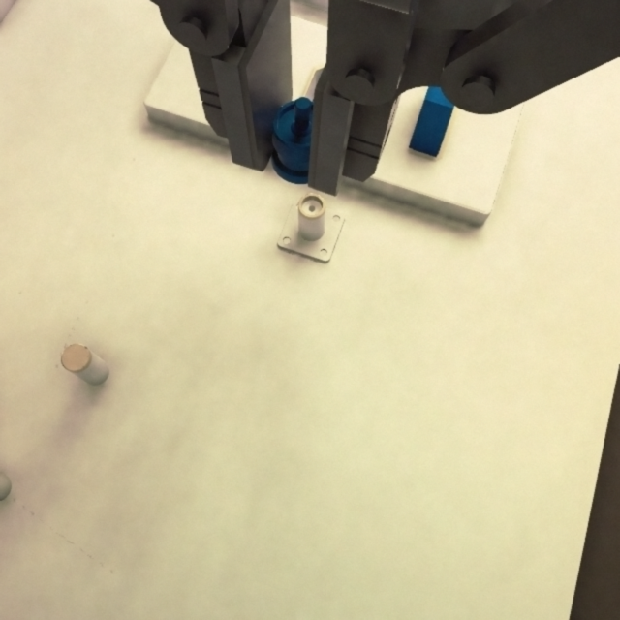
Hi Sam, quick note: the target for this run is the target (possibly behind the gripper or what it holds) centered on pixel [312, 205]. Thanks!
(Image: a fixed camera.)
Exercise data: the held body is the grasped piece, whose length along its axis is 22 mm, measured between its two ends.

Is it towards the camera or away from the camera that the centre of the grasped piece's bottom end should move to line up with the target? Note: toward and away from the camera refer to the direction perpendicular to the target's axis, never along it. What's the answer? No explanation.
away
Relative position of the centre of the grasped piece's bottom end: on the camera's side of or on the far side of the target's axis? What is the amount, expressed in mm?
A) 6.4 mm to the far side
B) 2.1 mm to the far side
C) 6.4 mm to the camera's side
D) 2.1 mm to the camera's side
D
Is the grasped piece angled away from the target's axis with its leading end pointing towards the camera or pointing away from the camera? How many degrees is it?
towards, 1 degree
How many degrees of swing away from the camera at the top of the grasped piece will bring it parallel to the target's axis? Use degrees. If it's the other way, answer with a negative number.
-1
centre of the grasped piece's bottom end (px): (299, 161)
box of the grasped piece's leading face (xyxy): [271, 137, 327, 185]
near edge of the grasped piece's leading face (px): (298, 185)
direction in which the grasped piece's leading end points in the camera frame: [-0.04, 0.34, 0.94]
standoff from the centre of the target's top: 26.2 mm
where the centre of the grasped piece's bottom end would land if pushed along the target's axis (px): (298, 211)
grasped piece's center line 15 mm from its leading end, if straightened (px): (300, 123)
